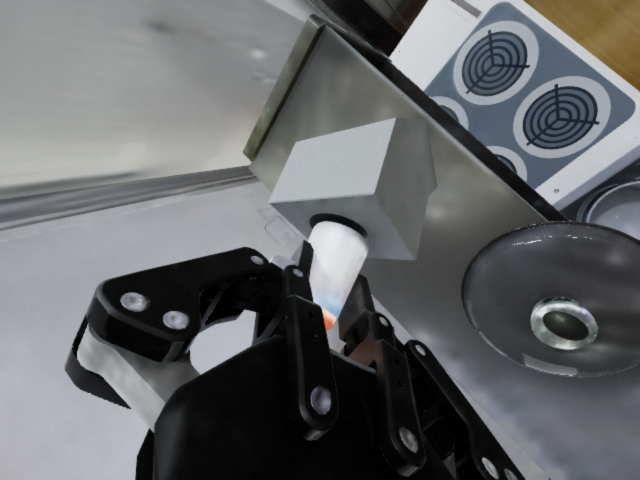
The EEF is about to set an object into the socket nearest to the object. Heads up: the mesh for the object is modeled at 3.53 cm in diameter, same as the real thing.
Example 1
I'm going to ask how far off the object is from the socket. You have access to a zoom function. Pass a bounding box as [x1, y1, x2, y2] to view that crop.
[290, 200, 440, 350]
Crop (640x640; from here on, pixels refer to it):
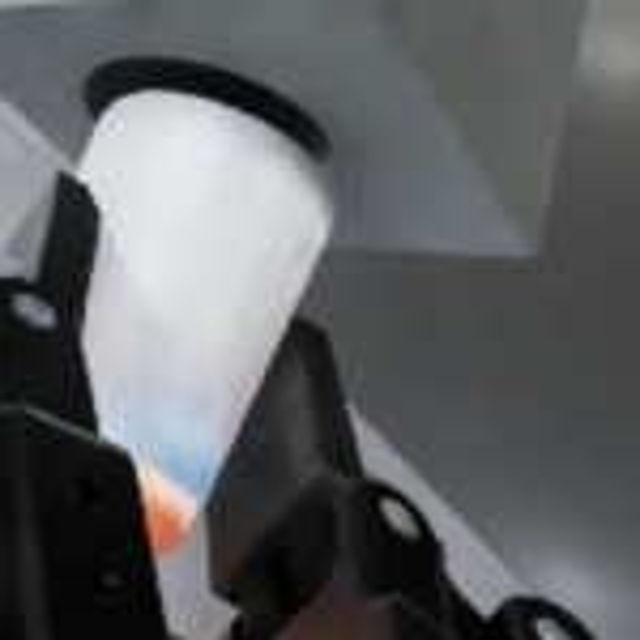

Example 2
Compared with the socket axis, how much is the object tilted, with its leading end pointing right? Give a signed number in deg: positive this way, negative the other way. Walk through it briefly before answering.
Leading end at [219, 163]
30 mm back along its center line: [135, 353]
If it were straight, that would be at [155, 362]
The difference has a component of 21.2 px left
At about 7.69 px/mm, that's 21.2 / 7.69 = 2.8 mm
Its tail end leans asin(2.8 / 30) = 5° that way, so its leading end points right
So: 5

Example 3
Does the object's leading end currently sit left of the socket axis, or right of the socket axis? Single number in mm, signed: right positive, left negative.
3.2

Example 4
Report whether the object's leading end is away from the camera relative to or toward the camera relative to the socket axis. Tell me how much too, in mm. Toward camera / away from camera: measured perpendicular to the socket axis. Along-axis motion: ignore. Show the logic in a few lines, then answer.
Leading end at [219, 163], socket at [206, 130]
Gap along the axis ≈ 2.4 mm
Pushed straight in, it lands at [224, 148]
Its miss has a component of 11.4 px away from the camera
Scale that way ≈ 3.1 px/mm
Offset = 11.4 / 3.1 = 3.7 mm
So: away, 3.7 mm

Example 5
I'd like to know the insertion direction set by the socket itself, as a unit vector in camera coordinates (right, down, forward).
[0.31, -0.87, 0.39]

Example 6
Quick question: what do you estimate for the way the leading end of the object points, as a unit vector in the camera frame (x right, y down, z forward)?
[0.39, -0.83, 0.40]
